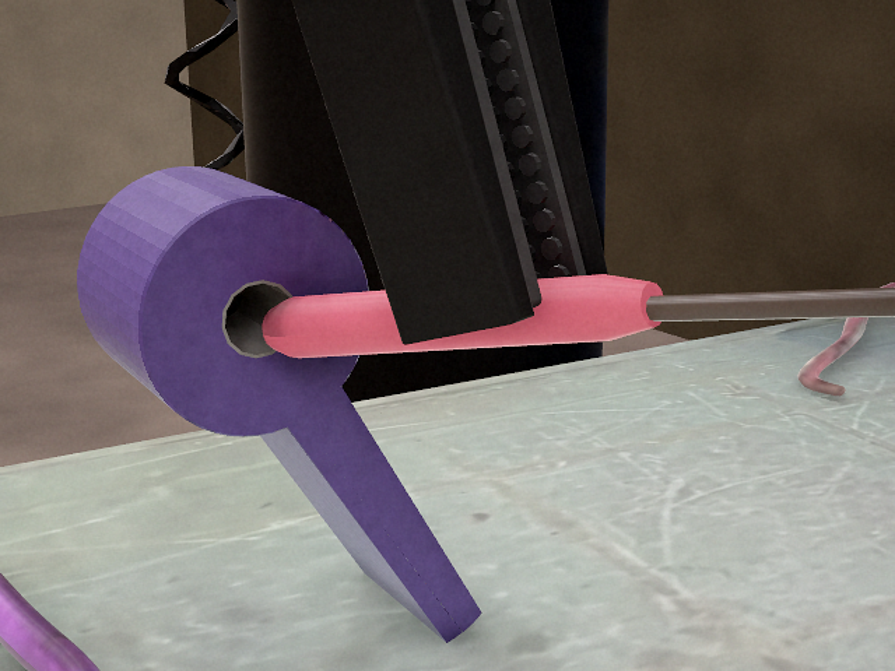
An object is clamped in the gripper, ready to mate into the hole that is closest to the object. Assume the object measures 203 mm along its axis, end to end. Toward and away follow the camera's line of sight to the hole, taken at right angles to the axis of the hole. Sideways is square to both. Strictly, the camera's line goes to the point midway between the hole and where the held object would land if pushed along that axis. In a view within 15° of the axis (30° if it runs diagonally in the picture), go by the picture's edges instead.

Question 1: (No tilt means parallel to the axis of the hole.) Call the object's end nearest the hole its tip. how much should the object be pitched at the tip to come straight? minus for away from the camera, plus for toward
-10°
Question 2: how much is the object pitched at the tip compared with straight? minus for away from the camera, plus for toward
+10°
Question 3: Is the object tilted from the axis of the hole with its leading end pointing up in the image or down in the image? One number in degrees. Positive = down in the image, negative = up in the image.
22
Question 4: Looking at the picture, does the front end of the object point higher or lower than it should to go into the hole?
lower
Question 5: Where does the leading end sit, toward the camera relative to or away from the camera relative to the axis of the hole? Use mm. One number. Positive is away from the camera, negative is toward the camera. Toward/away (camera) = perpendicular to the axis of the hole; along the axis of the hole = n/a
2.9
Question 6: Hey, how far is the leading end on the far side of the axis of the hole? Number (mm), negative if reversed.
2.9
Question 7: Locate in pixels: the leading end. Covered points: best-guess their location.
(277, 328)
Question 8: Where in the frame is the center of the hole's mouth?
(260, 319)
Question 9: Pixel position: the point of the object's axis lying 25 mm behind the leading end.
(387, 322)
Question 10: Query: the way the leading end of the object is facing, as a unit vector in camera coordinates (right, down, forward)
[-0.75, 0.03, 0.66]
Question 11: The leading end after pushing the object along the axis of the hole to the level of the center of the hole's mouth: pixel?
(274, 326)
